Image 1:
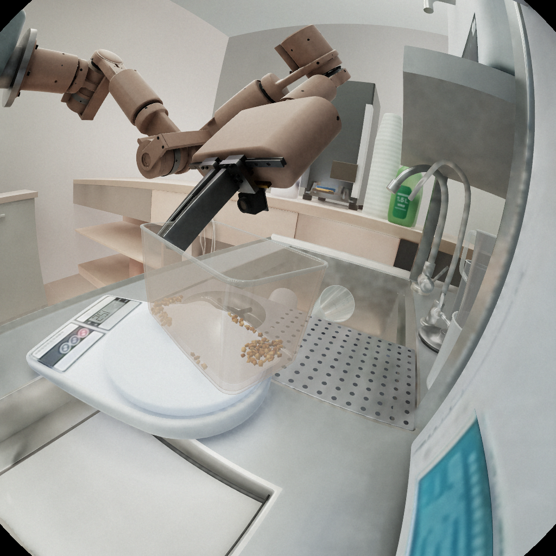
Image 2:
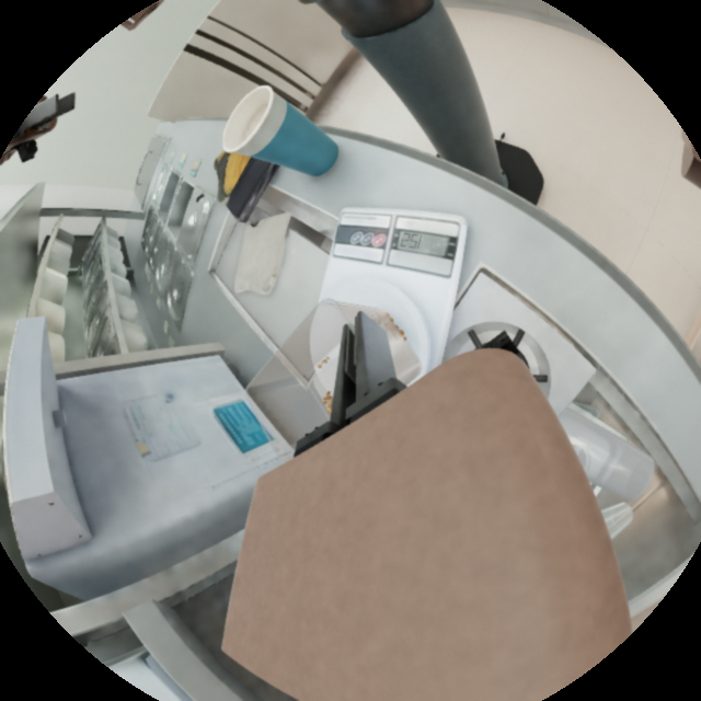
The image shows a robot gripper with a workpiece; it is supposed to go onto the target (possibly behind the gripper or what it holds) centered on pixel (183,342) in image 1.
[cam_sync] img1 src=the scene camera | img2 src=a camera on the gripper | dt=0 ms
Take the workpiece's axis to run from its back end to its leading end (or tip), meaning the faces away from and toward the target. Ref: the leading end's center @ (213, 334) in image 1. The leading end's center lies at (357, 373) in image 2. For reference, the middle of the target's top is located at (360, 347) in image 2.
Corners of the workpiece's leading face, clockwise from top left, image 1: (146, 309), (206, 295), (299, 360), (228, 401)
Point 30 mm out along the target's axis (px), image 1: (182, 312)
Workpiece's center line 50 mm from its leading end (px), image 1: (216, 278)
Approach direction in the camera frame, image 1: [-0.15, 0.92, 0.36]
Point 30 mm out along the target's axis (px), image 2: (343, 350)
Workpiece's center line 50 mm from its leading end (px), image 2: (325, 385)
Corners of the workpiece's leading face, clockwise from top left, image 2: (303, 377), (383, 304), (428, 368), (335, 429)
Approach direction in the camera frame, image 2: [0.56, -0.11, 0.82]
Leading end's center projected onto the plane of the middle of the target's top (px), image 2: (362, 371)
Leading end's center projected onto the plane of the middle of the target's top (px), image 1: (213, 343)
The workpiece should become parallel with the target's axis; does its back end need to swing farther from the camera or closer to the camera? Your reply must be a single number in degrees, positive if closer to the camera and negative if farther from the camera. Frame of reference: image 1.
0.4
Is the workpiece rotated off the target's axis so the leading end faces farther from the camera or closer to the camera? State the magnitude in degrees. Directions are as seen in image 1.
Closer, 0.4 degrees
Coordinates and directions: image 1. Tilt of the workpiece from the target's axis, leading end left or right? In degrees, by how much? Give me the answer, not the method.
Left, 0.8 degrees
